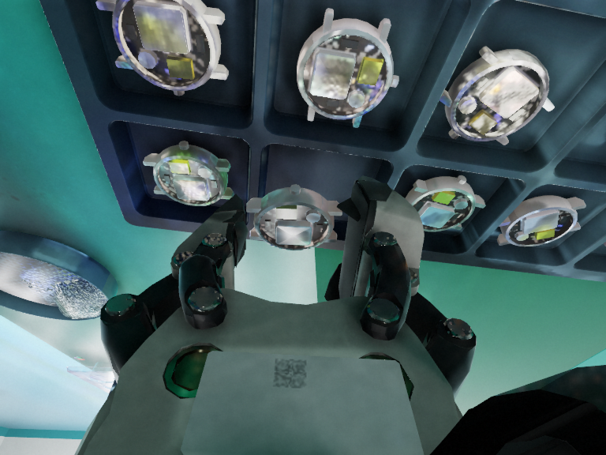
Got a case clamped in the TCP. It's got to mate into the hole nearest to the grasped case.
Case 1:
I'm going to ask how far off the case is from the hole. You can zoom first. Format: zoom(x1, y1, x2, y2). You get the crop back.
zoom(140, 0, 470, 330)
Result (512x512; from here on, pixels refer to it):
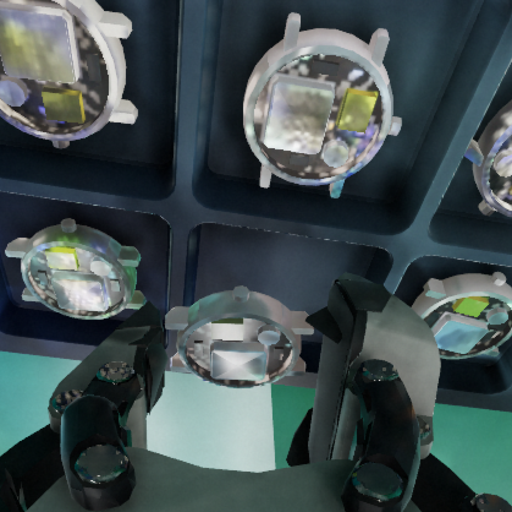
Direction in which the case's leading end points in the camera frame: [0.01, -0.78, 0.63]
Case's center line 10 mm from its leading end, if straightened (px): (237, 354)
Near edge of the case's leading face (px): (239, 286)
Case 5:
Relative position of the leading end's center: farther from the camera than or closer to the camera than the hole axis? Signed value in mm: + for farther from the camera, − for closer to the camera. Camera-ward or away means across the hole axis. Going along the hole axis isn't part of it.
-7.3
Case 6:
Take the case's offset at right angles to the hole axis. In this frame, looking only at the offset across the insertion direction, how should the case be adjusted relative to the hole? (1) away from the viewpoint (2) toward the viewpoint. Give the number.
1
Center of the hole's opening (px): (276, 309)
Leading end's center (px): (239, 329)
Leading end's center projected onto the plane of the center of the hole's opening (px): (242, 292)
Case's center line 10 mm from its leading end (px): (238, 355)
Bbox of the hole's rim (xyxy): [180, 220, 398, 375]
